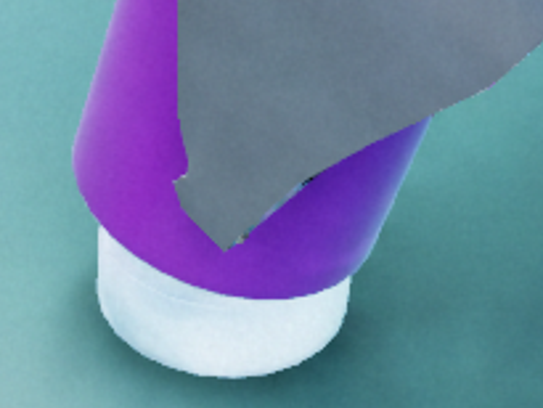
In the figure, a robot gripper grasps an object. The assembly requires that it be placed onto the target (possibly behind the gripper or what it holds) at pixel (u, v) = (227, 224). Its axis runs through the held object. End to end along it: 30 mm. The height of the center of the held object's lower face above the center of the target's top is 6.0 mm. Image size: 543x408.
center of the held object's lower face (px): (225, 185)
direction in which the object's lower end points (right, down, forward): [-0.28, 0.78, 0.56]
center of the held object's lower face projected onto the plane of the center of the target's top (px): (221, 240)

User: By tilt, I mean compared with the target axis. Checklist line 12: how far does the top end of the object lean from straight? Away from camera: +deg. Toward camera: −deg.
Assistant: -4°

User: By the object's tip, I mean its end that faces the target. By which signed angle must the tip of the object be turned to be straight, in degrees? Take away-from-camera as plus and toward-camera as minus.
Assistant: -4°

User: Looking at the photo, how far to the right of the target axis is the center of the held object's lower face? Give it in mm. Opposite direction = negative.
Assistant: 0

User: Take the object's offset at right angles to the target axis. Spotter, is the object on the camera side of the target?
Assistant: Yes

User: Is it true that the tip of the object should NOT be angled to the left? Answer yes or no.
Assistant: yes
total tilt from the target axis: 13°
